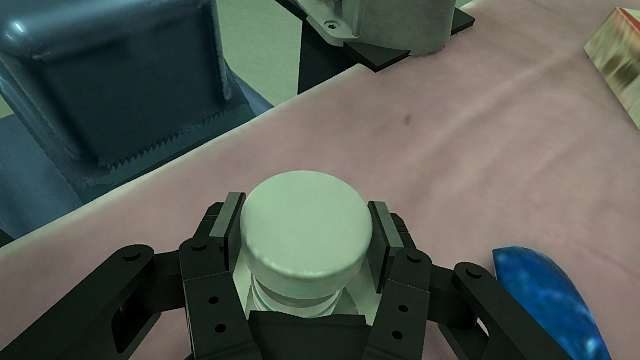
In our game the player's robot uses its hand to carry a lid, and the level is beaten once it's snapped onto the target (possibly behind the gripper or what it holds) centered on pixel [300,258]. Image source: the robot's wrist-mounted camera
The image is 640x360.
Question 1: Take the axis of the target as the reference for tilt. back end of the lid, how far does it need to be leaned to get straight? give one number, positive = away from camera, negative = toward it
-8°

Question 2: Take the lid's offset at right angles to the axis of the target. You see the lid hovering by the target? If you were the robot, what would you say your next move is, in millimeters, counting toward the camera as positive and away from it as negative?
+4.3 mm

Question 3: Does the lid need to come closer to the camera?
Yes.

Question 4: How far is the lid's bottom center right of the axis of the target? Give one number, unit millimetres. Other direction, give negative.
0.4

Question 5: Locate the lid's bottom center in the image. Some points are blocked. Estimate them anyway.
[304, 241]

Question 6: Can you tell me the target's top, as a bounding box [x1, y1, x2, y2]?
[252, 216, 347, 307]

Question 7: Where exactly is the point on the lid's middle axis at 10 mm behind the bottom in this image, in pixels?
[306, 228]

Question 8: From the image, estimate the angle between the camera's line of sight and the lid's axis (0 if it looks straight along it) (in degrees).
34

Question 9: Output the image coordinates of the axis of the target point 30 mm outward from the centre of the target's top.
[305, 228]

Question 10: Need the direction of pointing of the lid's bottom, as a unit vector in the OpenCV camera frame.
[-0.11, 0.69, 0.71]

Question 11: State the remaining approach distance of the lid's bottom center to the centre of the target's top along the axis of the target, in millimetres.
9.6 mm

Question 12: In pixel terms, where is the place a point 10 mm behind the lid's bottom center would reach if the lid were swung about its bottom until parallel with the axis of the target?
[306, 230]

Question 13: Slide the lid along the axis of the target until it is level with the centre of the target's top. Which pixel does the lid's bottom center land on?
[302, 250]
